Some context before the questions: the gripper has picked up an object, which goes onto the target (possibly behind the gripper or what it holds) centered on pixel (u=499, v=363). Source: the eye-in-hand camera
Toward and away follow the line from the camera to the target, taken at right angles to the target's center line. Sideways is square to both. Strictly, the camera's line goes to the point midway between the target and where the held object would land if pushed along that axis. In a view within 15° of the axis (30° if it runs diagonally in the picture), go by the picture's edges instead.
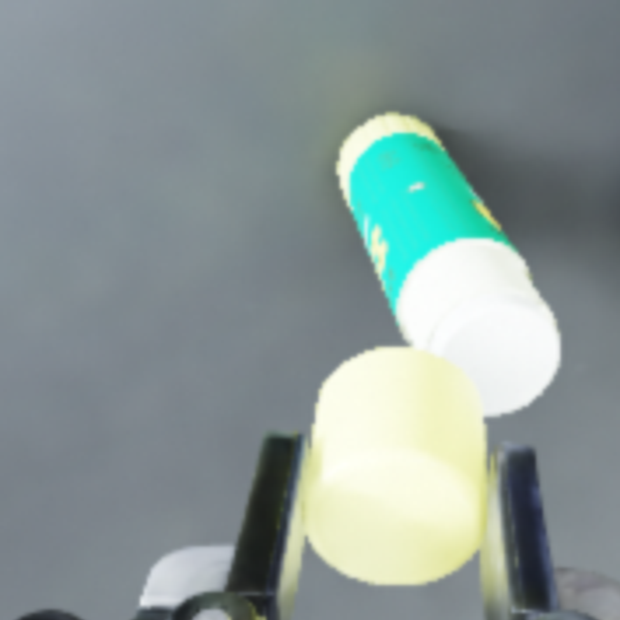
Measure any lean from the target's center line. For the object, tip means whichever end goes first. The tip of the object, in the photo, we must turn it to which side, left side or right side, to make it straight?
left
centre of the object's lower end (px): (400, 414)
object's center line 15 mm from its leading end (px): (397, 468)
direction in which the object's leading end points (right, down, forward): [0.04, -0.60, 0.80]
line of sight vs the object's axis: 38°
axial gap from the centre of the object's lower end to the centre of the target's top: 5 mm
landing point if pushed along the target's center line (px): (395, 399)
